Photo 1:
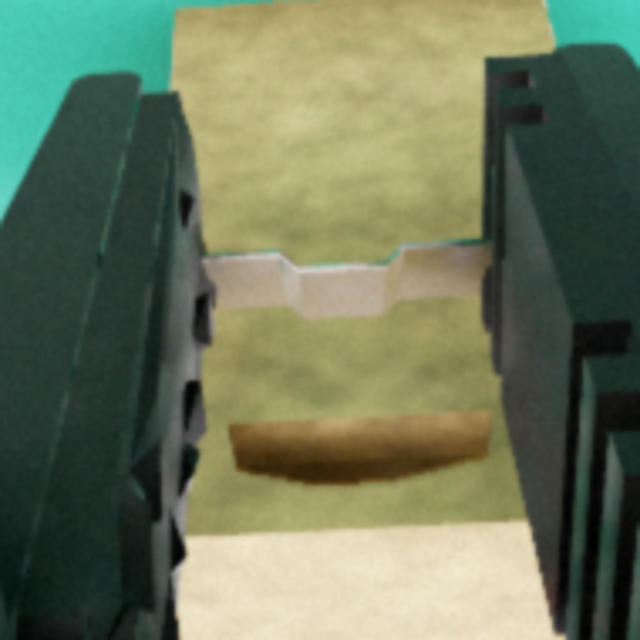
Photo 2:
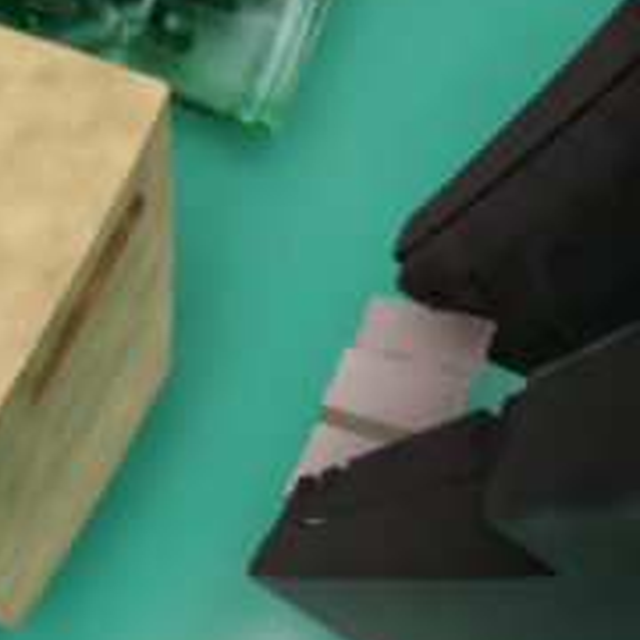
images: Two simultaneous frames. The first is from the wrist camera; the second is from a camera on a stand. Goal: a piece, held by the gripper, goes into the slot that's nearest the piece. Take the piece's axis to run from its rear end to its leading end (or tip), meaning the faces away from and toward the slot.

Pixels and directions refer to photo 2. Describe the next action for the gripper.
Swing the piece's rear end 8° down in the image and 22° away from the camera, pivoting on its leading end. Shift the piece 2 mm away from the camera. Then guide it straight in.
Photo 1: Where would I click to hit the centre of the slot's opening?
(361, 449)
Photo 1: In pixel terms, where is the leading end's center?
(354, 290)
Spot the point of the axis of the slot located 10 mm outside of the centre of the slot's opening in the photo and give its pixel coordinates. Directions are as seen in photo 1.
(357, 371)
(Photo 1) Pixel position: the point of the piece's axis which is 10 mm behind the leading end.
(354, 240)
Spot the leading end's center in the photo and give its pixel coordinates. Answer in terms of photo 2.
(333, 395)
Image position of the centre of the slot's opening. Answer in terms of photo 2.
(91, 291)
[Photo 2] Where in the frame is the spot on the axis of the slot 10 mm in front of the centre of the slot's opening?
(204, 343)
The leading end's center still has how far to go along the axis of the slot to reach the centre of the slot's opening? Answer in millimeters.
21 mm
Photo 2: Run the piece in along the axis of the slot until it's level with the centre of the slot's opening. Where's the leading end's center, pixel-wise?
(89, 282)
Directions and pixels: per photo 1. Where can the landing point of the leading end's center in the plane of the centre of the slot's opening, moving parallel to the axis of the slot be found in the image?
(363, 469)
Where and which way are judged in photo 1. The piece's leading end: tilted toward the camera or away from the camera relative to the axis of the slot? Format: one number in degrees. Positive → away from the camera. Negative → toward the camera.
23
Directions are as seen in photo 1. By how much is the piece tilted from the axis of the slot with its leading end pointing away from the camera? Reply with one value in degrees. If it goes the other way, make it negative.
23
